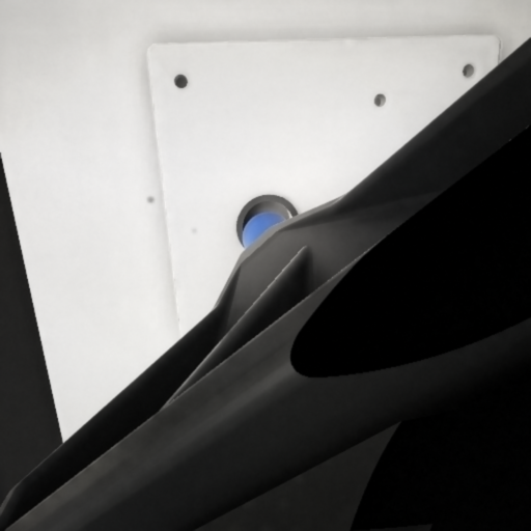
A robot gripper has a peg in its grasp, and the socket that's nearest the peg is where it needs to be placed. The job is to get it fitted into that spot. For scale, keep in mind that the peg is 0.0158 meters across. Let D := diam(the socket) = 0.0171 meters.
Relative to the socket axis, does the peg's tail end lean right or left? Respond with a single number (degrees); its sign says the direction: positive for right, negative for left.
+2.5
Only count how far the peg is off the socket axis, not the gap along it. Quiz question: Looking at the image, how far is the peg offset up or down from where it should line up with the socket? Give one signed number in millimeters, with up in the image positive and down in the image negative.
-1.7 mm
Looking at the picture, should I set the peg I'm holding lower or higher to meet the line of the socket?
higher
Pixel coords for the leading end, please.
(267, 236)
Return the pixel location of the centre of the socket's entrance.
(268, 227)
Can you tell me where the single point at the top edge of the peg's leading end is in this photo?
(267, 211)
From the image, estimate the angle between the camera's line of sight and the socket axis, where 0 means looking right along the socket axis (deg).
12.5
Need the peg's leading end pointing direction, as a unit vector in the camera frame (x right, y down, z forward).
[-0.17, -0.35, 0.92]
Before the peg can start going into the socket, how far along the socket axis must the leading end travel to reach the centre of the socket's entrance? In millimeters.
Can't tell exactly from nearly end-on: roughly 0 to 15 mm. A side view would settle it.
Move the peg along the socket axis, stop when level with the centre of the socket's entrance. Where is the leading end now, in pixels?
(264, 232)
